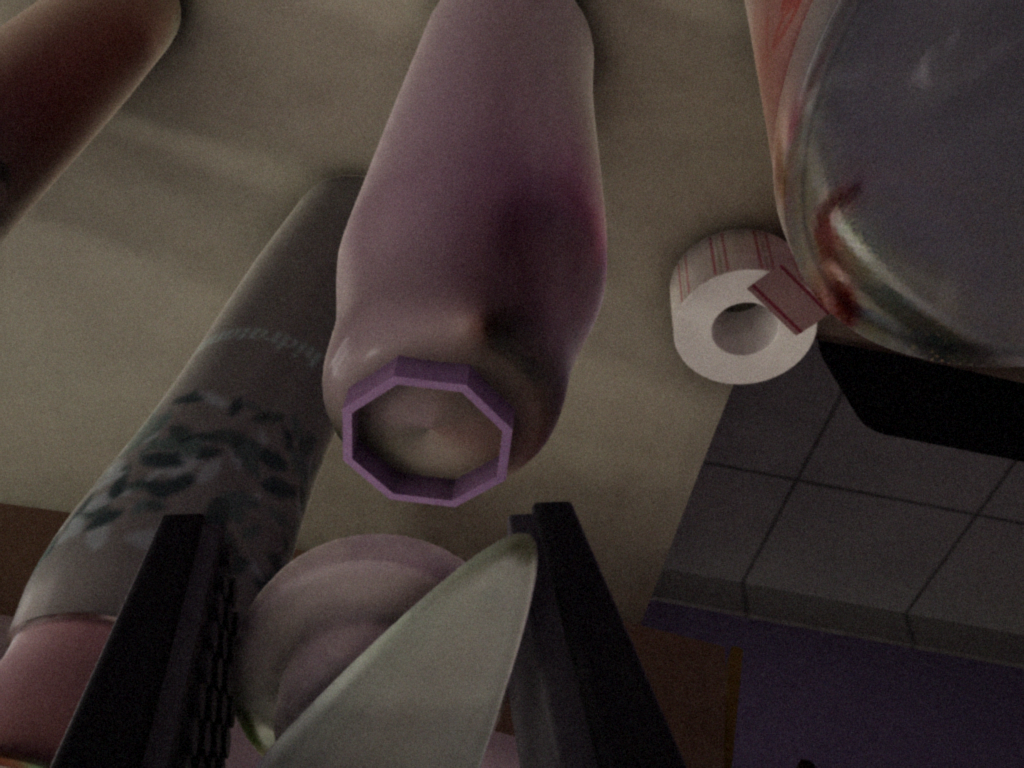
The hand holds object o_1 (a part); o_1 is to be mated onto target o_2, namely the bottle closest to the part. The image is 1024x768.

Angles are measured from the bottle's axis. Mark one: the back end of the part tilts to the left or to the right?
right
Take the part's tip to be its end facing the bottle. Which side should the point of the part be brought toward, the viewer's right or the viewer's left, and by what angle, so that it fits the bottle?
The viewer's right, 4.4°
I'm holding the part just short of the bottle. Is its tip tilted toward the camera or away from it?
Away from the camera.
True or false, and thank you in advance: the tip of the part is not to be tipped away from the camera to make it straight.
True
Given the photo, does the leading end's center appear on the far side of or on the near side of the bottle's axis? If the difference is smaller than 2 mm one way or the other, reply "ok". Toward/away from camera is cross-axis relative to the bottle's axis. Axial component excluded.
ok
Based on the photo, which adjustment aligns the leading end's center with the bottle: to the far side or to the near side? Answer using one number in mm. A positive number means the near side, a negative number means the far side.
-0.1
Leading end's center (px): (379, 649)
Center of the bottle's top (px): (426, 446)
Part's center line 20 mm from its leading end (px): (369, 762)
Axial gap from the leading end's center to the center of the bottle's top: 35.5 mm
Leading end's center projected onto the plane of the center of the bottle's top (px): (425, 445)
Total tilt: 24.0 deg
